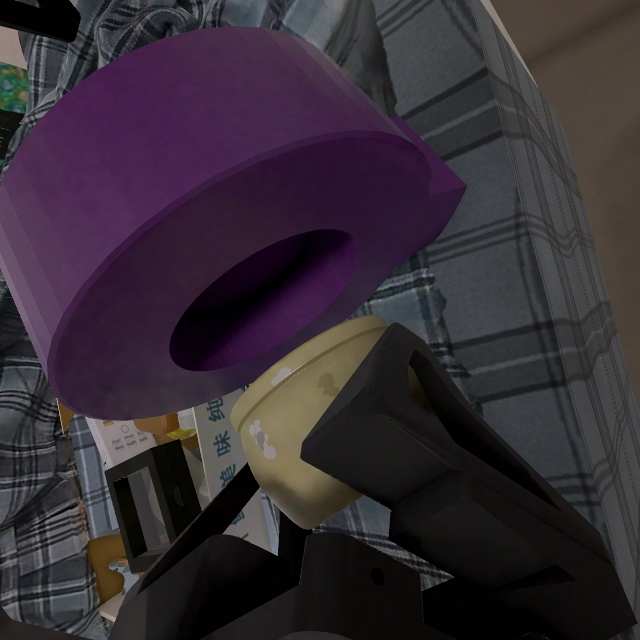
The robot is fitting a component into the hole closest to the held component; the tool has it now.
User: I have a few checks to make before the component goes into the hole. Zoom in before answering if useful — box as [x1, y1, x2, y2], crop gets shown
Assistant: [110, 150, 430, 470]
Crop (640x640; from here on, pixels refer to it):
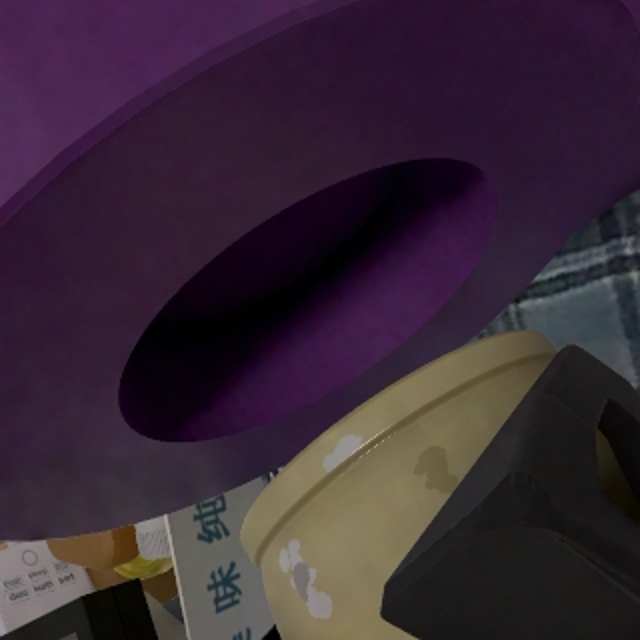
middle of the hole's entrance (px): (323, 315)
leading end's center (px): (398, 441)
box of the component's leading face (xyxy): [238, 325, 544, 545]
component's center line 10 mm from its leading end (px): (426, 482)
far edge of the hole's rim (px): (361, 373)
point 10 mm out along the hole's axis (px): (352, 358)
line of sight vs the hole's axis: 66°
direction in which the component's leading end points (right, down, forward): [-0.55, -0.77, 0.32]
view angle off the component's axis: 76°
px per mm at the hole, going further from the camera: 2.2
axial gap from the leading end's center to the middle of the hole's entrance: 22.7 mm
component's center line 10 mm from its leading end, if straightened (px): (426, 483)
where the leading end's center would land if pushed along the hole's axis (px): (338, 351)
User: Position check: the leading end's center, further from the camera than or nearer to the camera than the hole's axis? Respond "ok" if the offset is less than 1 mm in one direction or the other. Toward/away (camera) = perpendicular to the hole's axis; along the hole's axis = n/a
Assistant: further
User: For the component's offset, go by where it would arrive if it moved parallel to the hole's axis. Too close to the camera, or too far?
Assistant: Too far.
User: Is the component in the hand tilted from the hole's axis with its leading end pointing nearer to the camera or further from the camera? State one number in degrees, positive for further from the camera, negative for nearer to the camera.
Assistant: 0
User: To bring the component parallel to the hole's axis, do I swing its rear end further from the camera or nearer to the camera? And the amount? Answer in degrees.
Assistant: 0°
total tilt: 0°
